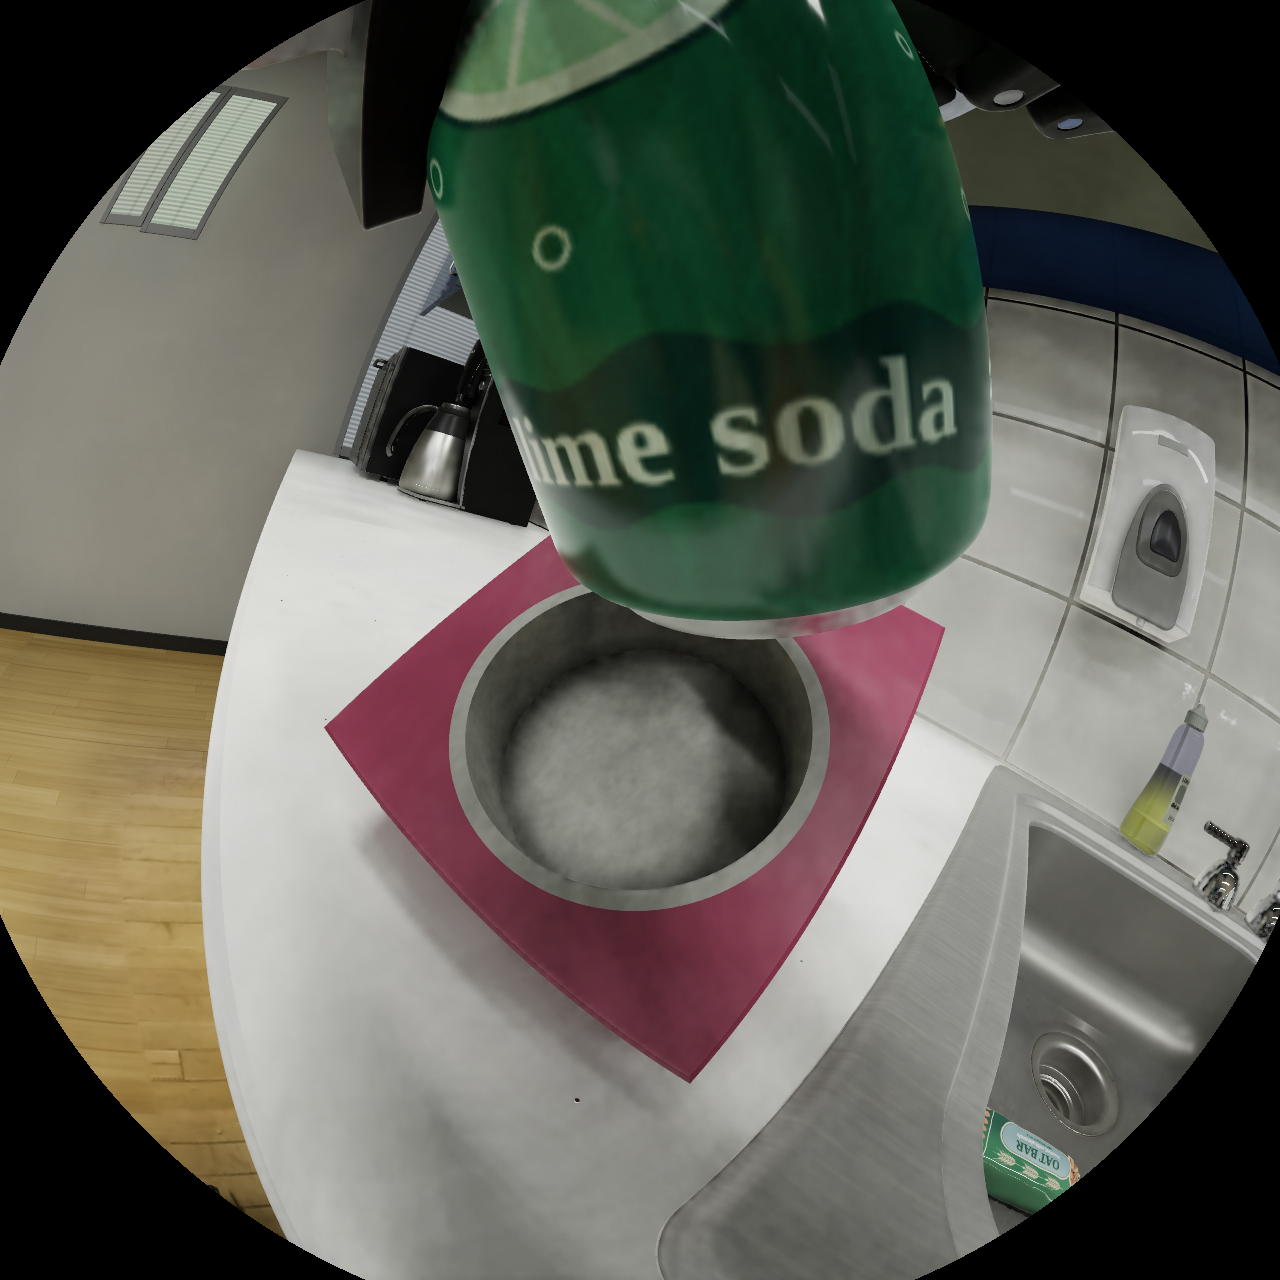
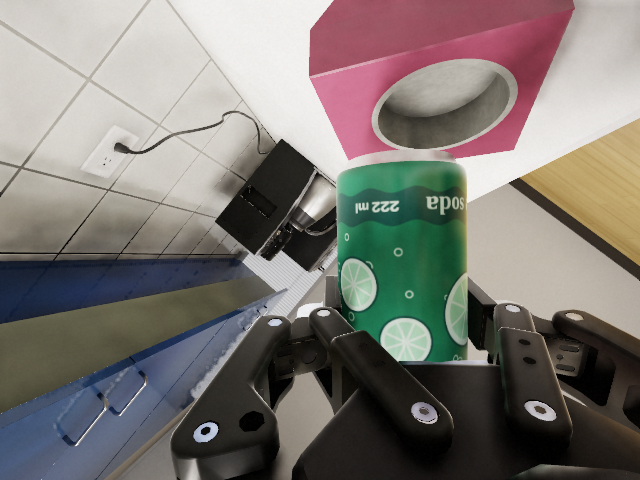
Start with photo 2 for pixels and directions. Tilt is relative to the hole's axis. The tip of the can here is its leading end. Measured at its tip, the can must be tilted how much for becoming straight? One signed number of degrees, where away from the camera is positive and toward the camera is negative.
+18°
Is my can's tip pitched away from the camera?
No.
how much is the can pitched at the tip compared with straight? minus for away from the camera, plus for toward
+18°
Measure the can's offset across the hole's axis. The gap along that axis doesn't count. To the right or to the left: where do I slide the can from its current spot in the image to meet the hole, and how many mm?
To the right, 21.0 mm
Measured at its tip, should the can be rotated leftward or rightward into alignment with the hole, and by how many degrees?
Leftward, 5°
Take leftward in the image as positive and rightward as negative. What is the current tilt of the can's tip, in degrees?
-5°
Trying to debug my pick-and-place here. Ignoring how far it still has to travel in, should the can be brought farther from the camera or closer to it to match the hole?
Farther
